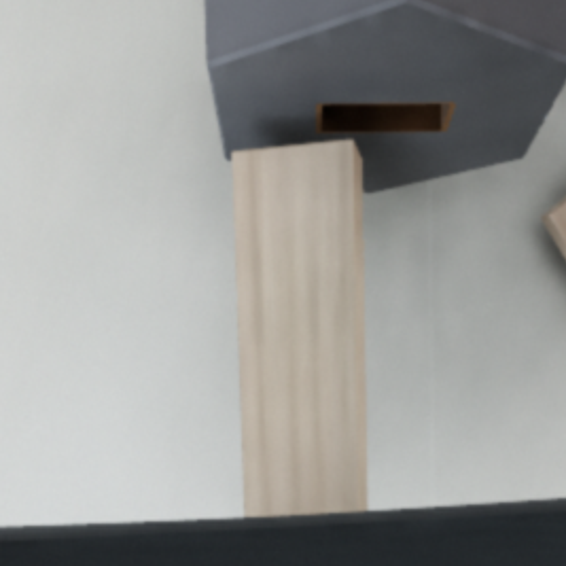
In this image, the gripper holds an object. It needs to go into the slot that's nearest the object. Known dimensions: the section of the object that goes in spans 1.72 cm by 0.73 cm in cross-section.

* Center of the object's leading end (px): (297, 153)
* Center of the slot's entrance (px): (383, 118)
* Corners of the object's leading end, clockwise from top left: (230, 150), (353, 136), (362, 156), (246, 169)
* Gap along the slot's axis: 6 mm
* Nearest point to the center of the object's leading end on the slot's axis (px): (384, 164)
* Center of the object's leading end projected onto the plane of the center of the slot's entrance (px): (296, 106)
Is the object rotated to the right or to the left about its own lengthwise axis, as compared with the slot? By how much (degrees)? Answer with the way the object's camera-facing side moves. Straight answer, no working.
Left, 14°
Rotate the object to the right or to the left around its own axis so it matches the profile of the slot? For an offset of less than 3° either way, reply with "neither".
Right
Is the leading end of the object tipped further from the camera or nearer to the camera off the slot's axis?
Nearer
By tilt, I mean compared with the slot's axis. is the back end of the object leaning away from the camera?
yes
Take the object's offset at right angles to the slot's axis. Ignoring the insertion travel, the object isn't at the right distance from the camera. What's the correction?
Move it farther from the camera.
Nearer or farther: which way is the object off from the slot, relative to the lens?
Nearer
